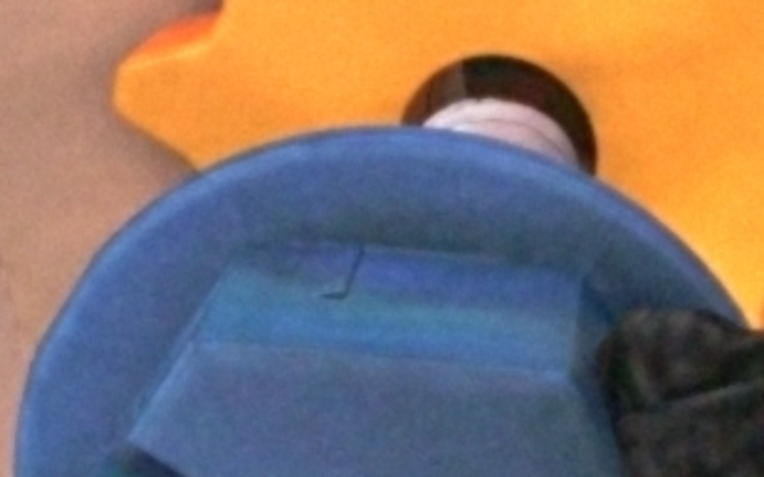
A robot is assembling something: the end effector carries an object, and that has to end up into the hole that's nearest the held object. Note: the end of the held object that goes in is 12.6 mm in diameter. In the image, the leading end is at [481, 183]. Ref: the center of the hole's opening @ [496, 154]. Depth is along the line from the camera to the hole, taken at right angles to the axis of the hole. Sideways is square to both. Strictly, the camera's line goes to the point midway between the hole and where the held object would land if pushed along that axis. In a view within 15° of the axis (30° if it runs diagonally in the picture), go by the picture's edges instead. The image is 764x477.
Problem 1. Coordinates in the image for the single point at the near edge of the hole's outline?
[546, 71]

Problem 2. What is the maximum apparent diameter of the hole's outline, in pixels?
202

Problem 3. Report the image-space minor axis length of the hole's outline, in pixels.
188

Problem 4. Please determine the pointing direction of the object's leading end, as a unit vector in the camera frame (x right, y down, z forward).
[0.14, -0.40, 0.91]

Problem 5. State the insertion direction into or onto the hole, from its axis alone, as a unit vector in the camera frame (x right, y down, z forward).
[0.25, -0.42, 0.87]

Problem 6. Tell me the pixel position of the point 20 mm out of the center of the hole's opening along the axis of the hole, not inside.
[429, 263]

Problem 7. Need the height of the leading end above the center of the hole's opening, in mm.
6

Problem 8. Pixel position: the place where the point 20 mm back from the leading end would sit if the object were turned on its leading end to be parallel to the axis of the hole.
[409, 302]

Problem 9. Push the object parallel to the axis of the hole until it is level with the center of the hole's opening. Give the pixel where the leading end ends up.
[500, 152]

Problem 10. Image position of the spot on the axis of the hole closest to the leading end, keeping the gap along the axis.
[476, 186]

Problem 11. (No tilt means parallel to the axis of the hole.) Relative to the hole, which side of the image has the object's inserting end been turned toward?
Left

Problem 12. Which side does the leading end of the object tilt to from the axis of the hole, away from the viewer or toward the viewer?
Away

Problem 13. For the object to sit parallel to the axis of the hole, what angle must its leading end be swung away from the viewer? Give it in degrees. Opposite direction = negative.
-5

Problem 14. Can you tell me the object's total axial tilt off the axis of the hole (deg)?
7
